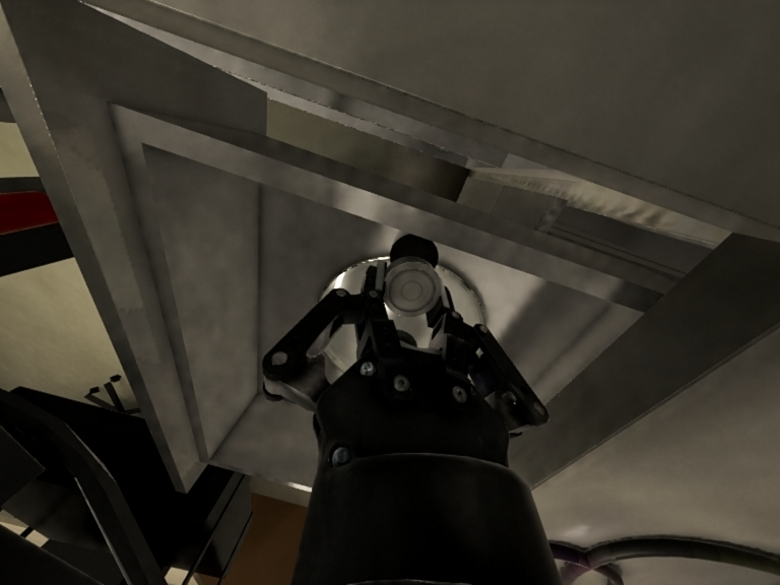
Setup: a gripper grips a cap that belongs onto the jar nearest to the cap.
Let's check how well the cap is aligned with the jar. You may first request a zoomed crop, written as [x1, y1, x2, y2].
[350, 200, 460, 310]
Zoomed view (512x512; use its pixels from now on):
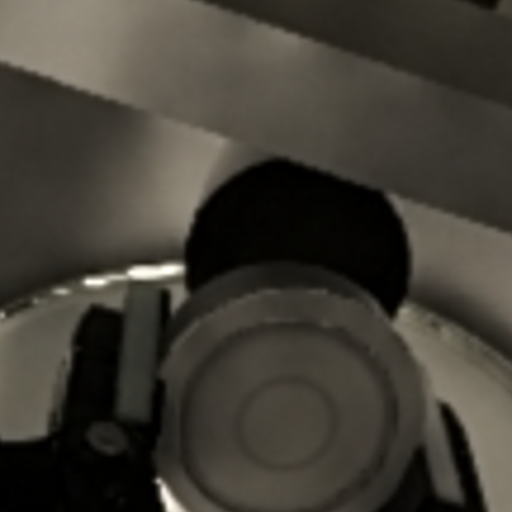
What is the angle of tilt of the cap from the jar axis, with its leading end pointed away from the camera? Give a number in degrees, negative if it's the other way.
3.9
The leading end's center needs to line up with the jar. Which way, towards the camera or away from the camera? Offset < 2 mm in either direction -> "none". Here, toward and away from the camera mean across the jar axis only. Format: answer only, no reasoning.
Towards
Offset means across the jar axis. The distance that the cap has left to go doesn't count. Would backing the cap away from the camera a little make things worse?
Yes
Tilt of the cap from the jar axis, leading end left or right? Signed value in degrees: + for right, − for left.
-9.5
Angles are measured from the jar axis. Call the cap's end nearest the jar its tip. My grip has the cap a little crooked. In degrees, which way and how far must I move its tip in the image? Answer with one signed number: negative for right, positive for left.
-9.5°
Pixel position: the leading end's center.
(274, 390)
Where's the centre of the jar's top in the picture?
(295, 269)
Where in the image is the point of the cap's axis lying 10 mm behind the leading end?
(283, 416)
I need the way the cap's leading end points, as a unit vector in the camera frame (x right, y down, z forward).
[-0.06, -0.43, 0.90]
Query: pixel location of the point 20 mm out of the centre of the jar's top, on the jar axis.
(293, 313)
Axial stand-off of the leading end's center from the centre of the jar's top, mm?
32.7 mm
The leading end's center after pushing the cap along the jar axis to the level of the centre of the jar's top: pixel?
(281, 309)
